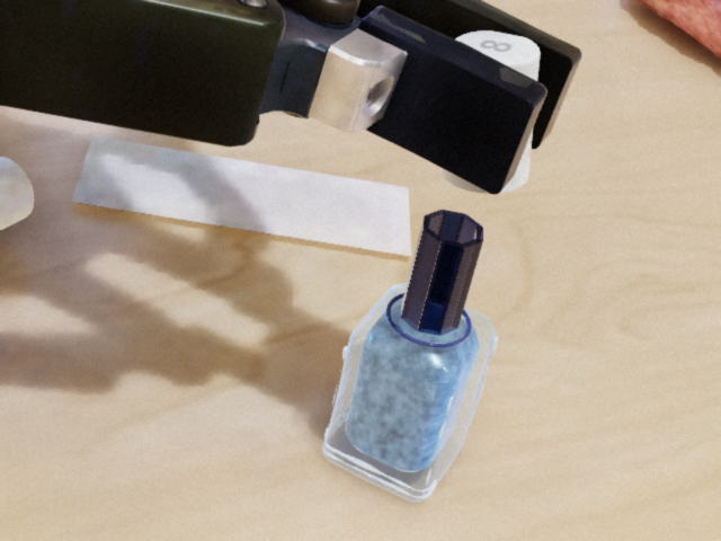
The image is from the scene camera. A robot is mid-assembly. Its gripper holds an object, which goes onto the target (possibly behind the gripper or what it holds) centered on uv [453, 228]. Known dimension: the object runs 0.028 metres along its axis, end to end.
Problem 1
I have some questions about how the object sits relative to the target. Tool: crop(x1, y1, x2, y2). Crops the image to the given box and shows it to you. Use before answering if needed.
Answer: crop(310, 0, 610, 300)
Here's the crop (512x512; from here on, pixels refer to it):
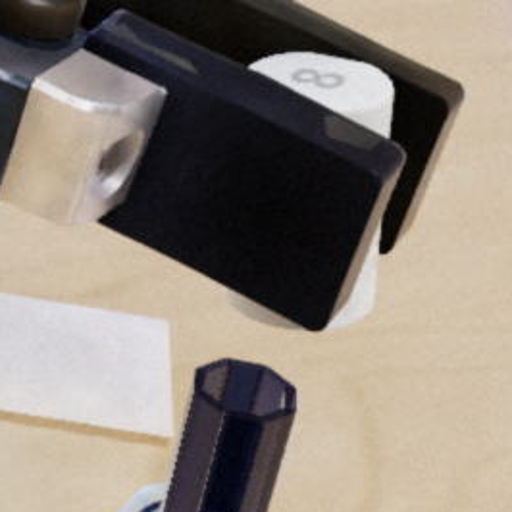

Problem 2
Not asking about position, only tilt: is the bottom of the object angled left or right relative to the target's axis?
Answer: right

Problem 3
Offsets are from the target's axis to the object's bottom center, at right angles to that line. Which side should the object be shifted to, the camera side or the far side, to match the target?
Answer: The far side, 1 mm.

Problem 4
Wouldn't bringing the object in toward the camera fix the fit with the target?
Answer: No

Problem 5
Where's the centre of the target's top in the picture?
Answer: [246, 389]

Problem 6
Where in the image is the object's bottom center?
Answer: [298, 296]

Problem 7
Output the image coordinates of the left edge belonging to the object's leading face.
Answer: [223, 287]

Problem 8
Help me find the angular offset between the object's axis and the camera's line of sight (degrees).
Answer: 63°

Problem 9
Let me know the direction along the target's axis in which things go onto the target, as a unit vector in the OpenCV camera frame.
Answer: [-0.18, 0.79, 0.58]

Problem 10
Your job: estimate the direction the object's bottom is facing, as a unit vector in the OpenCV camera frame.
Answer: [-0.04, 0.85, 0.52]

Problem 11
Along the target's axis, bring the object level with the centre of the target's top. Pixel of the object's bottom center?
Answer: [269, 401]
